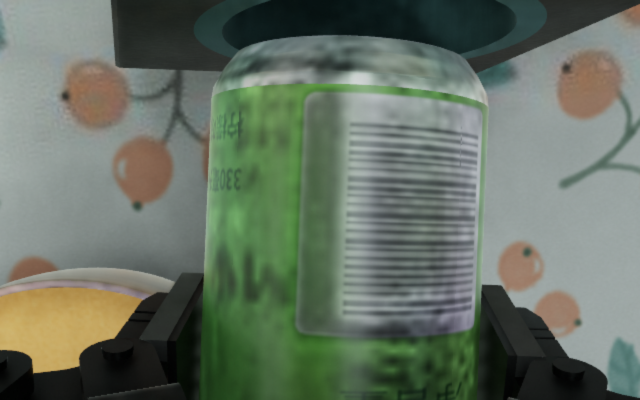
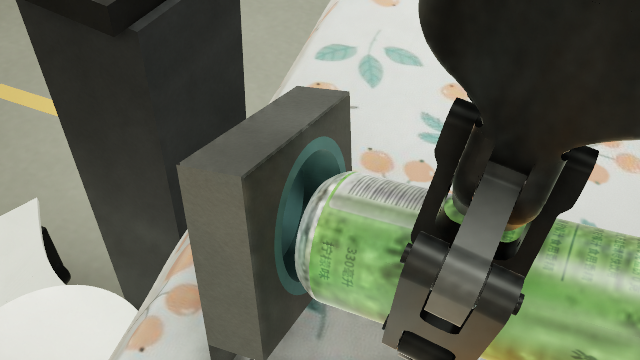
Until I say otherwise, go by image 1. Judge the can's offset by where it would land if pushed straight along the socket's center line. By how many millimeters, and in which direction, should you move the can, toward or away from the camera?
5.2 mm toward the camera
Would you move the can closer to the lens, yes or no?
Yes
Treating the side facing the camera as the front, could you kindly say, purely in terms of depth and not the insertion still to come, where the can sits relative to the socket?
Behind it
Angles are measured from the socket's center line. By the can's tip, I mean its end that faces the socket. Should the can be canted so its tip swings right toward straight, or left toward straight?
Left
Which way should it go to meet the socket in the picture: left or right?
Right
